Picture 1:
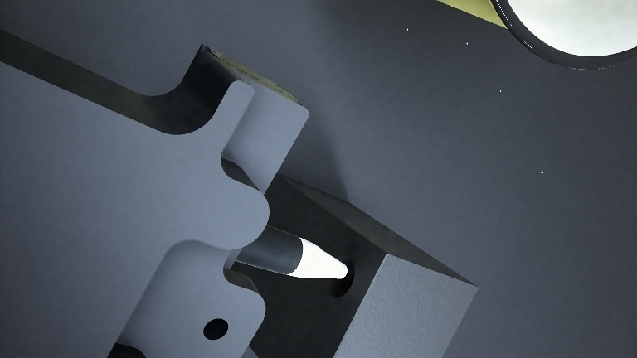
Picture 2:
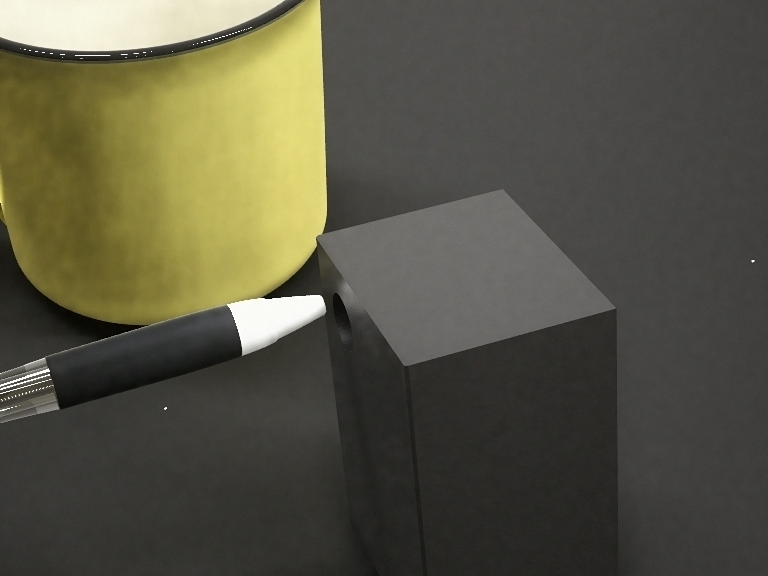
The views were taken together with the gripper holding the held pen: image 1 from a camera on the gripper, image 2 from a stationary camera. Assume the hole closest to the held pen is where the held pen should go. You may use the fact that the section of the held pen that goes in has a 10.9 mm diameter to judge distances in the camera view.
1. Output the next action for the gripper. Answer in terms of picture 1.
Shift the held pen 1.5 mm toward the bottom of the picture and 4.1 mm further from the camera. Then guide it straight in.
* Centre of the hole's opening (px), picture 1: (339, 276)
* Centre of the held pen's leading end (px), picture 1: (343, 271)
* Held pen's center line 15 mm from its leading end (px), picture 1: (300, 258)
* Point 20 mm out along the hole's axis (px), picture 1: (285, 258)
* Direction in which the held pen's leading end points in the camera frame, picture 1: [0.77, 0.32, 0.56]
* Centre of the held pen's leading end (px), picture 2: (323, 304)
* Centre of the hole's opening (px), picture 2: (342, 322)
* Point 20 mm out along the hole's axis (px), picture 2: (245, 348)
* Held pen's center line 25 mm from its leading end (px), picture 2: (200, 340)
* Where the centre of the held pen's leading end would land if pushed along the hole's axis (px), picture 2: (337, 300)
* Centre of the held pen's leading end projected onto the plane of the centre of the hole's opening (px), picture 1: (350, 274)

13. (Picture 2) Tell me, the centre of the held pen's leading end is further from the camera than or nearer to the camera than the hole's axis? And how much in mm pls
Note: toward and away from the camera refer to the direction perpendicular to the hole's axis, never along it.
0.1 mm further

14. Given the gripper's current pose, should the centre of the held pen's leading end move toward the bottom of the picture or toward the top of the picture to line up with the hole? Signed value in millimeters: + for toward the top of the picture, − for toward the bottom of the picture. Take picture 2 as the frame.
-4.4

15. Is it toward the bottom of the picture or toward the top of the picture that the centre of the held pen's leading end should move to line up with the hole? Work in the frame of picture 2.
Down
